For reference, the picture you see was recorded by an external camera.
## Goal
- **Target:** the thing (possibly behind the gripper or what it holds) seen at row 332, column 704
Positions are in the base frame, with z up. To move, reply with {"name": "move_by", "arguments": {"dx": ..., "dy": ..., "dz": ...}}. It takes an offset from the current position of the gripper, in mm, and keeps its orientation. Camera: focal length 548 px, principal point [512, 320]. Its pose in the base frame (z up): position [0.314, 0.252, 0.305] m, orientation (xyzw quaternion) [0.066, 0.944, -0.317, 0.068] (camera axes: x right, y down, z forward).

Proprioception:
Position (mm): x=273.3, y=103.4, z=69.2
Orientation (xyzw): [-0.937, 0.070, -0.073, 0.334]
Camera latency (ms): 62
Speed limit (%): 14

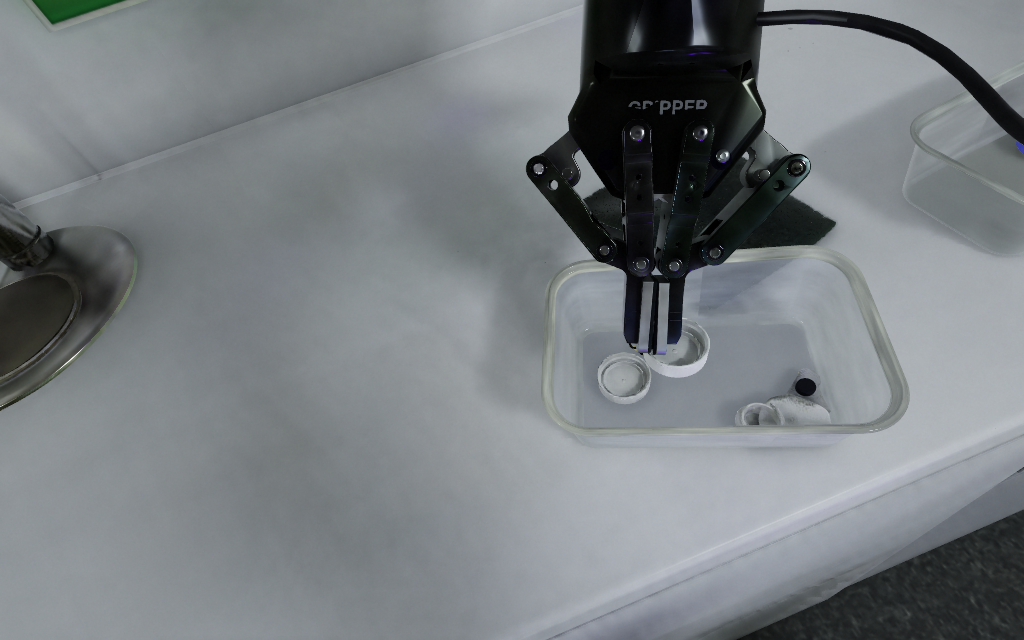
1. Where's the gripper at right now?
x=273.3, y=103.4, z=69.2
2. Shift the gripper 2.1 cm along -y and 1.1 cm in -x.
{"name": "move_by", "arguments": {"dx": -11.0, "dy": -21.0, "dz": 0.0}}
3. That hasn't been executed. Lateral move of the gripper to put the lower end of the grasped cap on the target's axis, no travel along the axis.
{"name": "move_by", "arguments": {"dx": -19.8, "dy": -13.4, "dz": 0.0}}
